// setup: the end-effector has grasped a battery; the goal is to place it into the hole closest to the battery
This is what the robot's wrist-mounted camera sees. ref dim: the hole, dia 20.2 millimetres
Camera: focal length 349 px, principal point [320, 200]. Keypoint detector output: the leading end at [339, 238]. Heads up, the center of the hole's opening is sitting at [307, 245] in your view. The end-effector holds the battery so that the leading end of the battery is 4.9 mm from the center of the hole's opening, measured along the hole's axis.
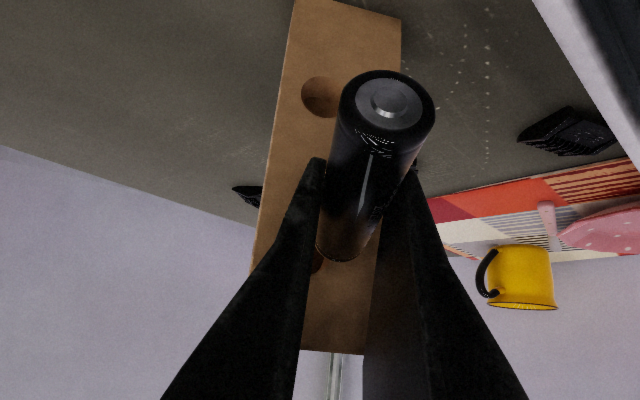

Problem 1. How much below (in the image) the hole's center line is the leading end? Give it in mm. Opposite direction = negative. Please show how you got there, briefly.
Leading end at [339, 238], hole at [307, 245]
Gap along the axis ≈ 4.9 mm
Pushed straight in, it lands at [335, 241]
Its miss has a component of 5.4 px toward the top of the picture
Scale that way ≈ 2.74 px/mm
Offset = 5.4 / 2.74 = 2.0 mm
=> -2.0

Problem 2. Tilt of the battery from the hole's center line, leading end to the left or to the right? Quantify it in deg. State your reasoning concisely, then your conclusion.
Leading end at [339, 238]
50 mm back along its center line: [370, 156]
If it were straight, that would be at [402, 192]
The difference has a component of 28.3 px to the left
At about 4.21 px/mm, that's 28.3 / 4.21 = 6.7 mm
Its tail end leans asin(6.7 / 50) = 8° that way, so its leading end points to the right
=> 8° right

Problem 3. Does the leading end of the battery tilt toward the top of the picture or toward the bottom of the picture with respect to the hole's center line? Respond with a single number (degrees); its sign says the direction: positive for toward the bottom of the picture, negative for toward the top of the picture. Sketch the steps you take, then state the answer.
Leading end at [339, 238]
50 mm back along its center line: [370, 156]
If it were straight, that would be at [402, 192]
The difference has a component of 35.1 px toward the top of the picture
At about 4.17 px/mm, that's 35.1 / 4.17 = 8.4 mm
Its tail end leans asin(8.4 / 50) = 10° that way, so its leading end points toward the bottom of the picture
=> 10
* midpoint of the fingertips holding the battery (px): [352, 199]
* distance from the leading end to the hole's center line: 10.5 mm
